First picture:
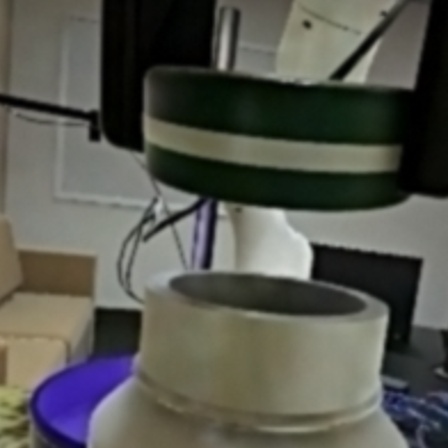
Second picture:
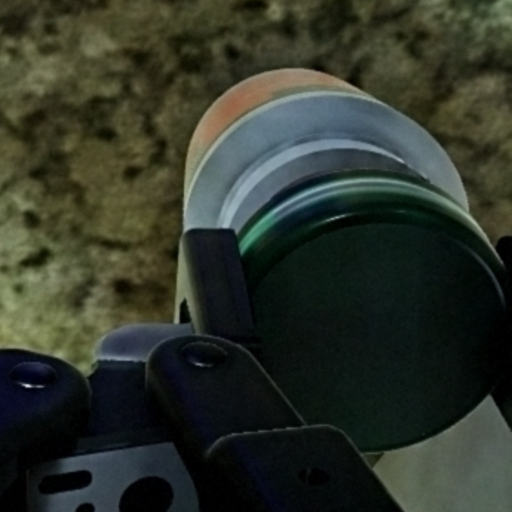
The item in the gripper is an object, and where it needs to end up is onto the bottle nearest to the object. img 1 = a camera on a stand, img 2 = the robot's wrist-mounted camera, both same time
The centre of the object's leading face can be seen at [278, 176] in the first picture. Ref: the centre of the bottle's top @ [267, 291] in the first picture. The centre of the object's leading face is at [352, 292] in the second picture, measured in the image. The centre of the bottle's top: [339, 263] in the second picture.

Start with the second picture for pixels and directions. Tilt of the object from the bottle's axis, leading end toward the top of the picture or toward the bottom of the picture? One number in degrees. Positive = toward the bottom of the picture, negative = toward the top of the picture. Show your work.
Leading end at [352, 292]
10 mm back along its center line: [364, 326]
If it were straight, that would be at [362, 310]
The difference has a component of 16.1 px toward the bottom of the picture
At about 6.96 px/mm, that's 16.1 / 6.96 = 2.3 mm
Its back end leans asin(2.3 / 10) = 13° that way, so its leading end points toward the top of the picture
=> -13
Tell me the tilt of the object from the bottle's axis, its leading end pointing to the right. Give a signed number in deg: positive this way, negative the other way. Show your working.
Leading end at [352, 292]
10 mm back along its center line: [364, 326]
If it were straight, that would be at [362, 310]
The difference has a component of 4.0 px to the right
At about 7.41 px/mm, that's 4.0 / 7.41 = 0.5 mm
Its back end leans asin(0.5 / 10) = 3° that way, so its leading end points to the left
=> -3
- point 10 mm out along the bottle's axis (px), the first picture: [275, 227]
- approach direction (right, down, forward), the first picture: [-0.12, 0.98, 0.15]
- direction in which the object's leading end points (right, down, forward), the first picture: [-0.09, 0.92, 0.38]
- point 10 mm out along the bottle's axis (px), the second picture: [347, 278]
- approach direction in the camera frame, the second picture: [0.13, -0.23, 0.97]
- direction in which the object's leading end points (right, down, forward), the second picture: [0.07, -0.45, 0.89]
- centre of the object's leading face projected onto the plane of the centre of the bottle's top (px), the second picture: [337, 265]
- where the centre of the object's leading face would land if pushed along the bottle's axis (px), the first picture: [265, 290]
